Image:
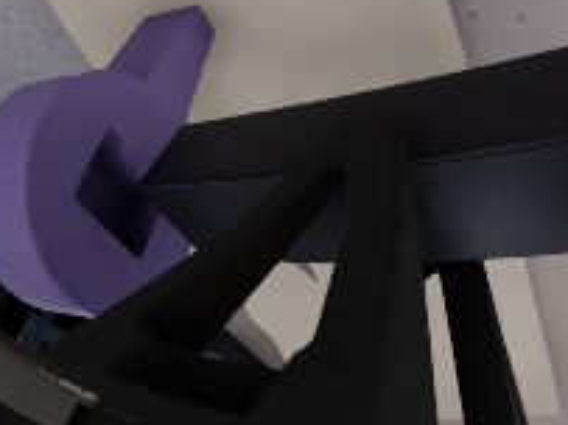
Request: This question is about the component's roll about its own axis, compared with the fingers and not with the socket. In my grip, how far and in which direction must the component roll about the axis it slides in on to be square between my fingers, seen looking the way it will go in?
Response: 6.0° counterclockwise
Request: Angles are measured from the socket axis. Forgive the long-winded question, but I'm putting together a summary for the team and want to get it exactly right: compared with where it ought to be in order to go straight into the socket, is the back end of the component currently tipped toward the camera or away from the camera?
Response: Toward
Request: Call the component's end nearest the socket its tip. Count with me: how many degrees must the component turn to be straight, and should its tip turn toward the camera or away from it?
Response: 14.0 degrees, toward the camera.
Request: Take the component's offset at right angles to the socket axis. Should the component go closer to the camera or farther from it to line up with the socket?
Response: Closer
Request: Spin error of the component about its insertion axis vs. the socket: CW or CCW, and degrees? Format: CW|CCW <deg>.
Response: CW 6.8
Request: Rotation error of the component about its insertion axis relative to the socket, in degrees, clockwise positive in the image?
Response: +6.8
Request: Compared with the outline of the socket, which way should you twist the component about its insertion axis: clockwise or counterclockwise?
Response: Twist it counterclockwise.
